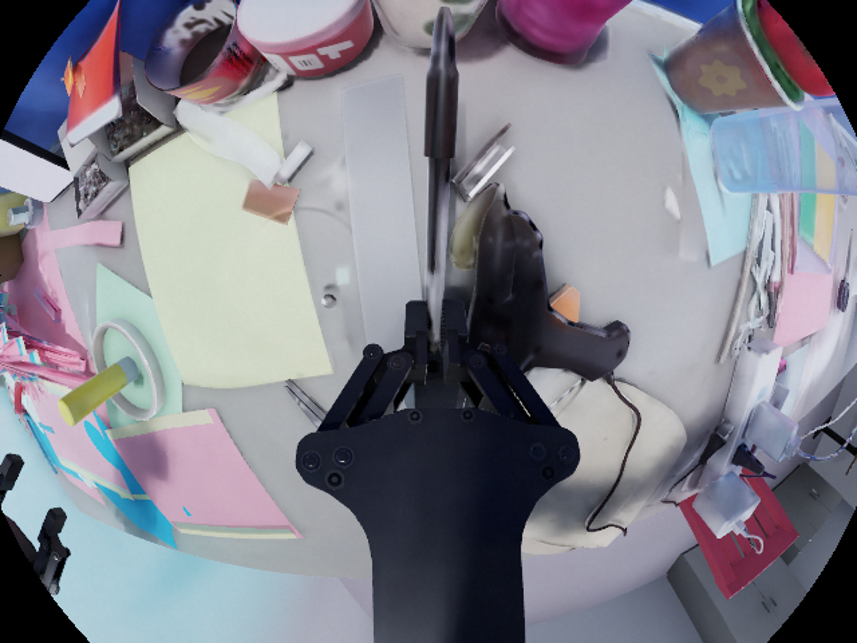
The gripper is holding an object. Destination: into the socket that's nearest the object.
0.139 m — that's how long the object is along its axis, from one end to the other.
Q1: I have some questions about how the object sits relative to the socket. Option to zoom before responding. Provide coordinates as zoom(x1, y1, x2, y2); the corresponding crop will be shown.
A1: zoom(380, 290, 520, 430)
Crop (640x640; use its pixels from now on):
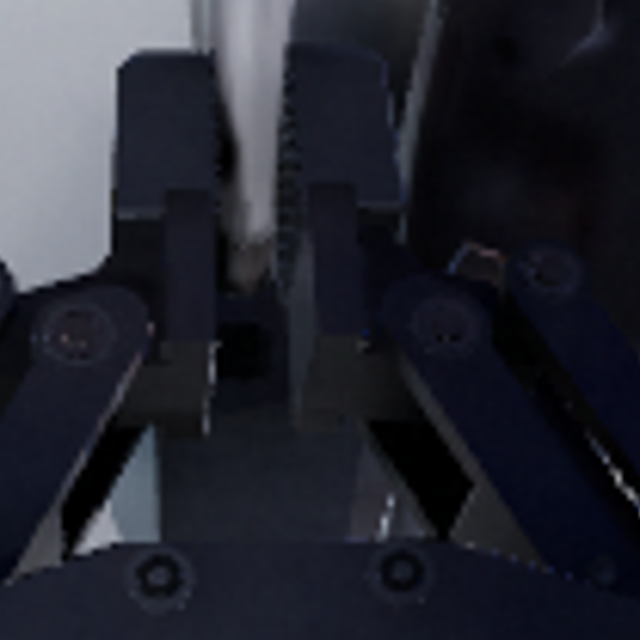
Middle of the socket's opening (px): (239, 350)
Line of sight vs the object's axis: 47°

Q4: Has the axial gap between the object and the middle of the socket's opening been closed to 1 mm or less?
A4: No
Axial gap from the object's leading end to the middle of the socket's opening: 8 mm
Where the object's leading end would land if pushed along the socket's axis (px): (235, 330)

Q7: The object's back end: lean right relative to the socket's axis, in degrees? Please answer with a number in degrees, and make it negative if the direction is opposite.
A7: 0

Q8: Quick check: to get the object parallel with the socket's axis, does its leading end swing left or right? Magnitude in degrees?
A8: 0°

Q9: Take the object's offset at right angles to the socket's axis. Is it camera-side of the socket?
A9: No.

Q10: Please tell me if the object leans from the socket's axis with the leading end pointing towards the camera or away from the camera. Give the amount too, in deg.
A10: 0°
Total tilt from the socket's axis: 0°
